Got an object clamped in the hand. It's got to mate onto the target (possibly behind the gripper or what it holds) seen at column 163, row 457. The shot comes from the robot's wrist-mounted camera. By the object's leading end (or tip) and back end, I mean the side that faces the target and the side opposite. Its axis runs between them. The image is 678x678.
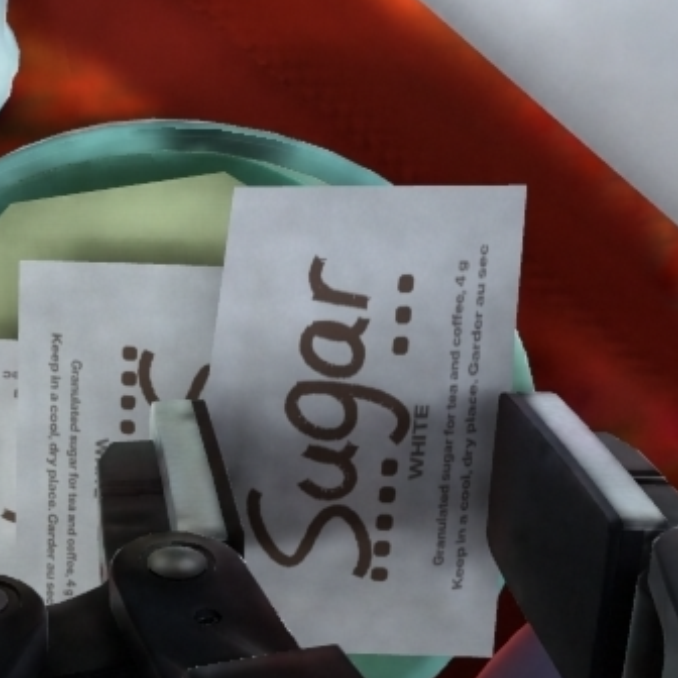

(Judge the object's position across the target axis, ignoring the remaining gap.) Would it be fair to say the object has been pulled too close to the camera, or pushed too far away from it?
pulled
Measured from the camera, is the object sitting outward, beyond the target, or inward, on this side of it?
Inward
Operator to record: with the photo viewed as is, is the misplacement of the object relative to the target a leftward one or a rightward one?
Rightward
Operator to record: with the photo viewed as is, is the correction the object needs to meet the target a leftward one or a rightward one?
Leftward
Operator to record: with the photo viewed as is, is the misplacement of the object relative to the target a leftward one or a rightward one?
Rightward
